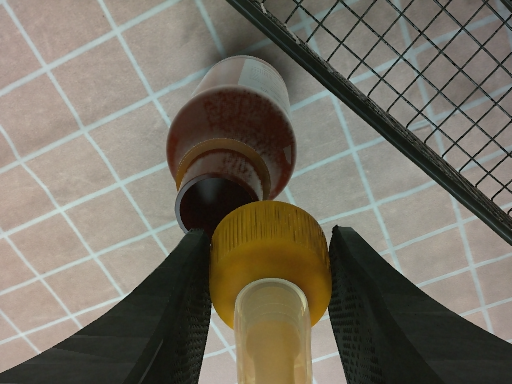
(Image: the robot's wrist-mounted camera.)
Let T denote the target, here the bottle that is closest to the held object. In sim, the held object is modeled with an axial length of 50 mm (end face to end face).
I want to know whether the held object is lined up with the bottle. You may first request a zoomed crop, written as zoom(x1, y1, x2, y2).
zoom(120, 60, 430, 370)
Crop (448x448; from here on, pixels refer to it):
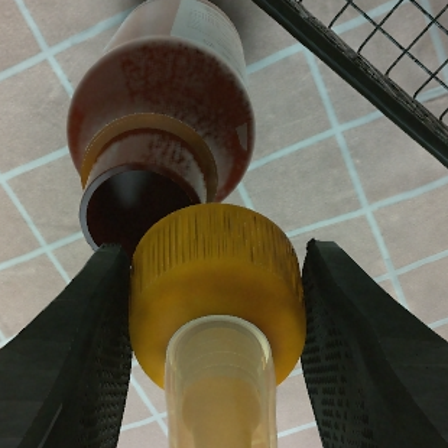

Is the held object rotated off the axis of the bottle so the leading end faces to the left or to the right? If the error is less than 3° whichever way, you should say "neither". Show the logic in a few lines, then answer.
Leading end at [214, 275]
30 mm back along its center line: [218, 392]
If it were straight, that would be at [216, 388]
The difference has a component of 2.8 px to the right
At about 6.7 px/mm, that's 2.8 / 6.7 = 0.4 mm
Its rear end leans asin(0.4 / 30) = 1° that way, so its leading end points to the left
Final answer: neither

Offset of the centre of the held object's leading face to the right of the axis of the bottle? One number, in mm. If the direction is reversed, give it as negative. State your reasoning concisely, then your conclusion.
Leading end at [214, 275], bottle at [141, 220]
Gap along the axis ≈ 3.9 mm
Pushed straight on, it lands at [214, 264]
Its miss has a component of 76.8 px to the right
Scale that way ≈ 5.1 px/mm
Offset = 76.8 / 5.1 = 15.1 mm
Final answer: 15.1

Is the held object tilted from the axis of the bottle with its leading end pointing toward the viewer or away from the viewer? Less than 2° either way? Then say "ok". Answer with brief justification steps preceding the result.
Leading end at [214, 275]
30 mm back along its center line: [218, 392]
If it were straight, that would be at [216, 388]
The difference has a component of 3.5 px away from the viewer
At about 5.08 px/mm, that's 3.5 / 5.08 = 0.7 mm
Its rear end leans asin(0.7 / 30) = 1° that way, so its leading end points toward the viewer
Final answer: ok

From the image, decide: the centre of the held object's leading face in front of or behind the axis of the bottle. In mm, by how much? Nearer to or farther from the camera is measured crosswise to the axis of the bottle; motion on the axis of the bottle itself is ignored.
Behind, 8.4 mm
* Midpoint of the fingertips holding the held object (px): [214, 285]
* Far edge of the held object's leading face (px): [206, 339]
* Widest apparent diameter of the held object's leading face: 168 px
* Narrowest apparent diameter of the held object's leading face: 138 px
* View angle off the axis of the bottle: 29°
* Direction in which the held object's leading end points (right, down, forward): [0.01, -0.46, 0.89]
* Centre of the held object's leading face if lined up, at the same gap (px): [139, 230]
